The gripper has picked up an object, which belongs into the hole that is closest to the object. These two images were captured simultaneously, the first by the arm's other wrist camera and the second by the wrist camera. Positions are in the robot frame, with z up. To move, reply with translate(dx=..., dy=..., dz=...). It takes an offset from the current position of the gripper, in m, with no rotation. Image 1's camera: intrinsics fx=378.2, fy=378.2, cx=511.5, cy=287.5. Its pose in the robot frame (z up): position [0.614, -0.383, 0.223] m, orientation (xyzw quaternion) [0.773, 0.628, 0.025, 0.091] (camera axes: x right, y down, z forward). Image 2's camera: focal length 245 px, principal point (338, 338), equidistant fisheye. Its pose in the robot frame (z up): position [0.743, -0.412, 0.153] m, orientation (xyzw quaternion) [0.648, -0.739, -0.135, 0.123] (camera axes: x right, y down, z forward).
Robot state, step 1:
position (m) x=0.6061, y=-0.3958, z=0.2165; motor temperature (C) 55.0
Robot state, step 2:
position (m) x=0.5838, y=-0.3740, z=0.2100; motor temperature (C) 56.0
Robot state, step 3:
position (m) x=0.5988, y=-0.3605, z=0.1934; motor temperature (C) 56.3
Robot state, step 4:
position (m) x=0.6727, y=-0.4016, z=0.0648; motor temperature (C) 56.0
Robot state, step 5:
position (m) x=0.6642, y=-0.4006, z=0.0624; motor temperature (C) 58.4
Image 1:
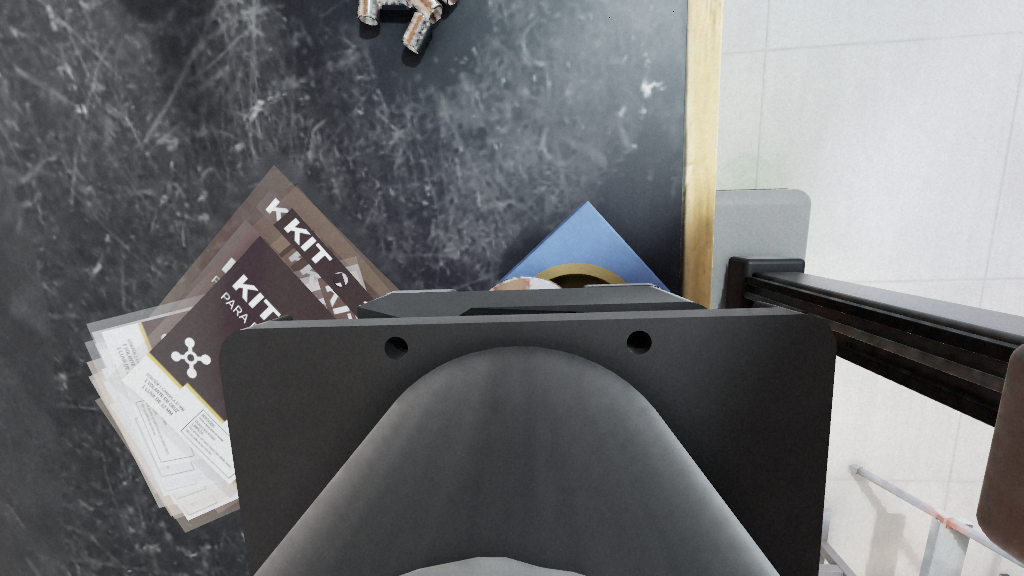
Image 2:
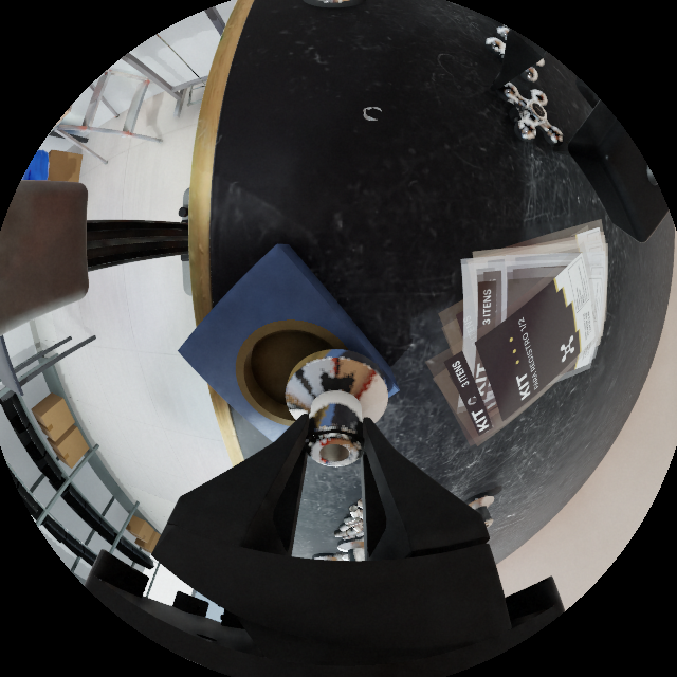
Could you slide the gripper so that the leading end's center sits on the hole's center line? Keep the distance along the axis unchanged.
translate(dx=0.0077, dy=0.0239, dz=0.0000)
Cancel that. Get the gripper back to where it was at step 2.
translate(dx=-0.0804, dy=0.0266, dz=0.1476)
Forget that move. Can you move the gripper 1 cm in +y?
translate(dx=0.0000, dy=0.0100, dz=0.0000)
